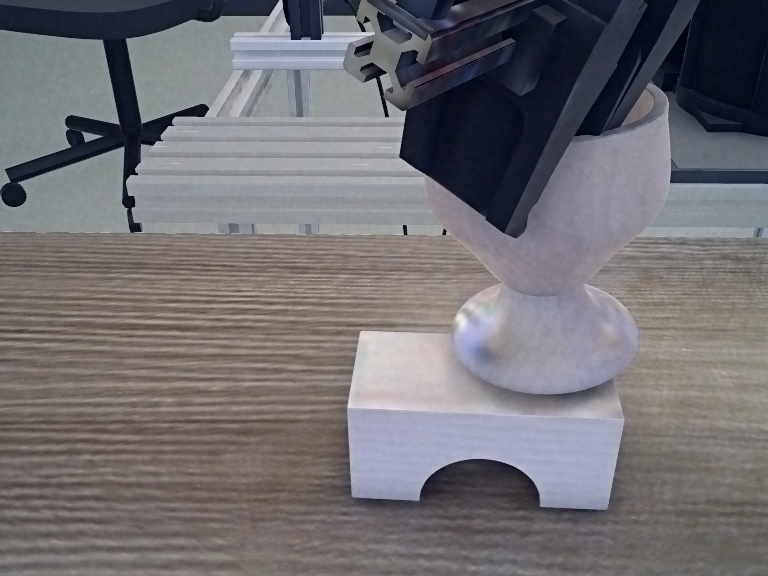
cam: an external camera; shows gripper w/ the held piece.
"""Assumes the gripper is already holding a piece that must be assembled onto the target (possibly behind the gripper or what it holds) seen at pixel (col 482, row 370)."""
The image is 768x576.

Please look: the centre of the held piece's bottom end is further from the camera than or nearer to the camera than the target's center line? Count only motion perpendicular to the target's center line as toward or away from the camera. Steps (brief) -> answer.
Leading end at (542, 340), target at (482, 370)
Gap along the axis ≈ 3.9 mm
Pushed straight on, it lands at (540, 353)
Its miss has a component of 23.8 px further from the camera
Scale that way ≈ 2.57 px/mm
Offset = 23.8 / 2.57 = 9.3 mm
Answer: further
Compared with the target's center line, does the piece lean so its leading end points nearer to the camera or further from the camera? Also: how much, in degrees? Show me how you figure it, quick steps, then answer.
Leading end at (542, 340)
30 mm back along its center line: (543, 228)
If it were straight, that would be at (555, 229)
The difference has a component of 1.4 px further from the camera
At about 2.14 px/mm, that's 1.4 / 2.14 = 0.7 mm
Its top leans asin(0.7 / 30) = 1° that way, so its leading end points nearer to the camera
Answer: nearer, 1 deg
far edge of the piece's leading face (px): (544, 293)
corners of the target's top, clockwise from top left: (359, 329), (604, 337), (626, 419), (345, 408)
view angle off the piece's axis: 55 deg
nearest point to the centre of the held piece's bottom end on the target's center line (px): (483, 357)
